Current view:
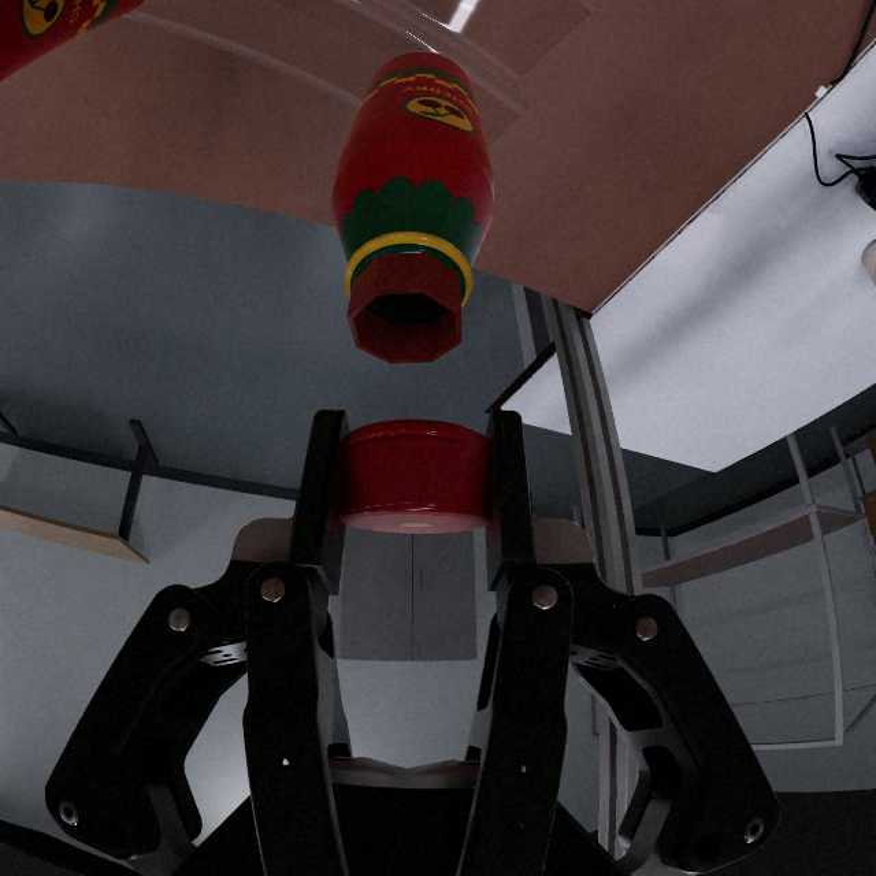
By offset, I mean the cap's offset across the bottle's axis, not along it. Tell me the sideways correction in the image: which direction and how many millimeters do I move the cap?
Left, 3 mm
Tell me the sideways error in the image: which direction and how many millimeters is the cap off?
Right, 3 mm
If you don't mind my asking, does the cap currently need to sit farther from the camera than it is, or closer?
closer
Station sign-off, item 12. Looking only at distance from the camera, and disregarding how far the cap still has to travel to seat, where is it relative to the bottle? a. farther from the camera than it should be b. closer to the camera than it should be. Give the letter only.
a
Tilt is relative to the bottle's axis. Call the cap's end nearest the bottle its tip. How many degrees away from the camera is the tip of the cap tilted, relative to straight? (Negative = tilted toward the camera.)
-8°
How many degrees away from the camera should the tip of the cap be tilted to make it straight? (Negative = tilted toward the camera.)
8°
